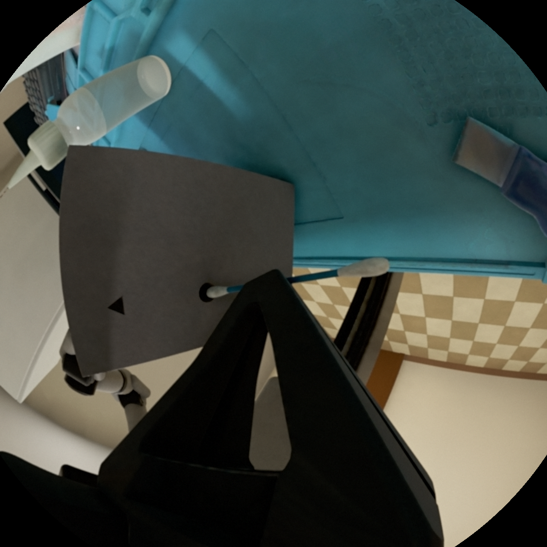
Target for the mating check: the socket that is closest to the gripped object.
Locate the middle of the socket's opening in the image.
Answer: [207, 292]

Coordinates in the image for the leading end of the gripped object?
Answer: [208, 292]

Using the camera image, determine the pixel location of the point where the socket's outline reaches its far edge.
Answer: [215, 295]

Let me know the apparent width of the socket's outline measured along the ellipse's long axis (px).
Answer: 20

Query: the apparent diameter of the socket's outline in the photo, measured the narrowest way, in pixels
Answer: 17

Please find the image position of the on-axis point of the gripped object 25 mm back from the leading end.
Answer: [246, 287]

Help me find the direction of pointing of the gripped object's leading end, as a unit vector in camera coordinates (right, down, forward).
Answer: [-0.78, 0.15, 0.61]

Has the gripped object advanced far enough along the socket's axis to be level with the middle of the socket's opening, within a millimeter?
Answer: Yes

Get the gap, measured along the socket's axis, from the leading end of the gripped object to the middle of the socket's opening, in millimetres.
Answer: 0.3

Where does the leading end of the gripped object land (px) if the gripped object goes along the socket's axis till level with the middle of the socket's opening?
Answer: [208, 292]
